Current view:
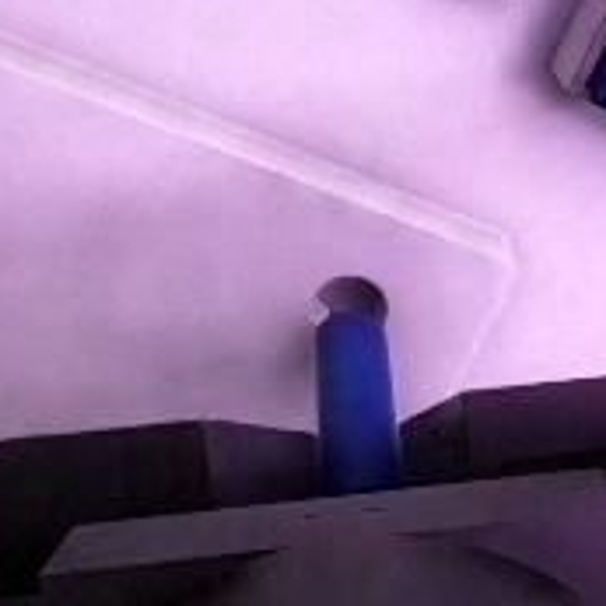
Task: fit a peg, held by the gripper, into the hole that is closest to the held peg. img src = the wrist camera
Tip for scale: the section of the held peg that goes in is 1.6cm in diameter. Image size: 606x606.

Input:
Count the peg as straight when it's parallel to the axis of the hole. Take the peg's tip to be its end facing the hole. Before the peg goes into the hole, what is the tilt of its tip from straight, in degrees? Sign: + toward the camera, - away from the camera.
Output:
+12.0°
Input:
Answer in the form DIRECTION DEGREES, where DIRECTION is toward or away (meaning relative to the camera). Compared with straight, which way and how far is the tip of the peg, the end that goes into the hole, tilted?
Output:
toward 12.0
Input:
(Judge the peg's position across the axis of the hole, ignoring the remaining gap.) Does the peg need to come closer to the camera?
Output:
Yes.
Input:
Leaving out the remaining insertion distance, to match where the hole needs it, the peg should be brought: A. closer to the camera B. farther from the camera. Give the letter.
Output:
A
